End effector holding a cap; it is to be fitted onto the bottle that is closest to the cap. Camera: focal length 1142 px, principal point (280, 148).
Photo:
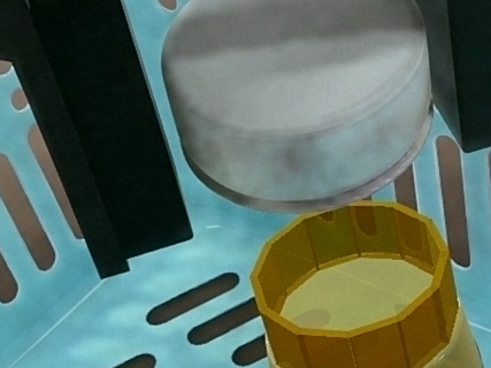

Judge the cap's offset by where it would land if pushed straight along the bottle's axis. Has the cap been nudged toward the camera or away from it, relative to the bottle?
Away from it

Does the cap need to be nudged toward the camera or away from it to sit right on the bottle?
Toward it

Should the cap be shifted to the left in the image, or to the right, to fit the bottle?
It should be shifted to the right.

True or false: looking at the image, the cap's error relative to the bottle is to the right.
False

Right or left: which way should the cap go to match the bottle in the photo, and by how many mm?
Right, 1 mm

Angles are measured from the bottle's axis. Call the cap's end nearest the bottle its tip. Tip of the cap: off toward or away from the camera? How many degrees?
Away, 12°

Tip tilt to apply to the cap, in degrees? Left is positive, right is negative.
-3°

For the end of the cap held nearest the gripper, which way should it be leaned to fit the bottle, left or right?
left

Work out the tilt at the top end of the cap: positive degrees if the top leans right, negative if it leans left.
+3°
